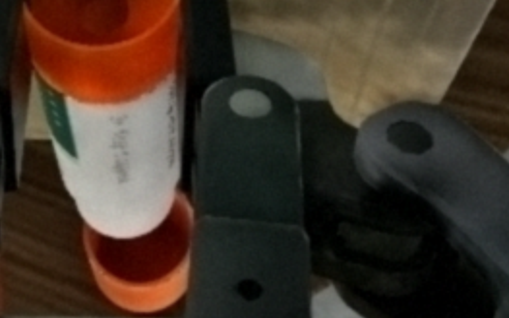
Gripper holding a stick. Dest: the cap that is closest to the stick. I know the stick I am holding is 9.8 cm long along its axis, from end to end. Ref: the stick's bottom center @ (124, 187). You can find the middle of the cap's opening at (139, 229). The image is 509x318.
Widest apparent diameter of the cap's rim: 105 px
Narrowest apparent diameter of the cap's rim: 102 px
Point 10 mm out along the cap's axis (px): (138, 215)
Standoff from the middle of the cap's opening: 0.51 cm
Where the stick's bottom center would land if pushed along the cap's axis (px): (125, 194)
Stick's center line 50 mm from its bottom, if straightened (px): (110, 97)
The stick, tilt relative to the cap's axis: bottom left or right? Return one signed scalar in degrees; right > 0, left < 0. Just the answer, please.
-1
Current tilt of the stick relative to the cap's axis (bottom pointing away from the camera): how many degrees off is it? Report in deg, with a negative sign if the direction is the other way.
1
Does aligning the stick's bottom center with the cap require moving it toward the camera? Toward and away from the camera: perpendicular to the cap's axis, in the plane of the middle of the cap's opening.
Yes
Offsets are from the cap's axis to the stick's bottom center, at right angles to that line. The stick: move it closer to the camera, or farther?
Closer
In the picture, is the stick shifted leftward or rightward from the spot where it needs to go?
It's shifted leftward.
